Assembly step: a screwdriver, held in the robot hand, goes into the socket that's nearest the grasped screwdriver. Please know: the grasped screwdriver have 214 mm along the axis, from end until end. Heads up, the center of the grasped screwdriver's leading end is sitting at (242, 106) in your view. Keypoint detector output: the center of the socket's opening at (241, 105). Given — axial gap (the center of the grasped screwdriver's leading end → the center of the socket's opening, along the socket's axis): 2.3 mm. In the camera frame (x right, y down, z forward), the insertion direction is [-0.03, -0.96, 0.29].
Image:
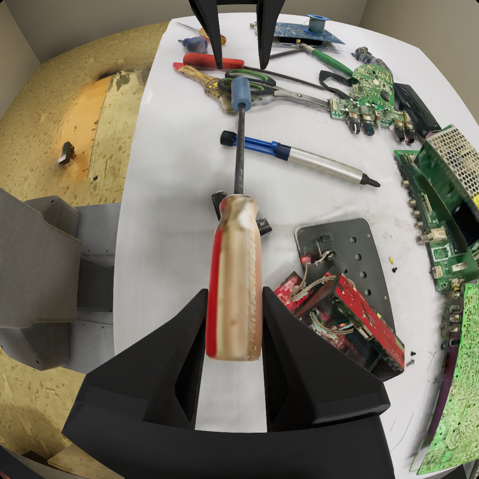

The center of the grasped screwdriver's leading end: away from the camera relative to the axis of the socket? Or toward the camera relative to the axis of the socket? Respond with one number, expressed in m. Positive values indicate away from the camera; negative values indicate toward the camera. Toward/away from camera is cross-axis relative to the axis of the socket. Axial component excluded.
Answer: 0.000
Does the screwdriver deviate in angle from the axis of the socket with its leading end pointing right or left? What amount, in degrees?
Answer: right, 3 degrees
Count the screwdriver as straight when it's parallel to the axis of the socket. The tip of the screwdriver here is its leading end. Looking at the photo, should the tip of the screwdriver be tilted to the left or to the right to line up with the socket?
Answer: To the left.
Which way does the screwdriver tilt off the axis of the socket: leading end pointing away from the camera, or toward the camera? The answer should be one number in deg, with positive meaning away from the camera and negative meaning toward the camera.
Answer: 13
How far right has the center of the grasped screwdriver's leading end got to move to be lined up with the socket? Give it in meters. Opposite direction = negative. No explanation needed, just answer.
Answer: 0.000
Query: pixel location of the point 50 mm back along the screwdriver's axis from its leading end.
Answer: (240, 134)
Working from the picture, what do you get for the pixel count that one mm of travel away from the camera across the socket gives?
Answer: 0.7
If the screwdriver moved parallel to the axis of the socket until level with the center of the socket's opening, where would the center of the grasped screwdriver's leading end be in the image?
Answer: (241, 105)
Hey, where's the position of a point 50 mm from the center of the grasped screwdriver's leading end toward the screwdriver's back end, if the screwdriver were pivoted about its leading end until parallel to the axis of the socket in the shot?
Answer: (244, 143)
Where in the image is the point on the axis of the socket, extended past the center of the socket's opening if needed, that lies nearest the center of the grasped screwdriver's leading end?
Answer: (241, 106)
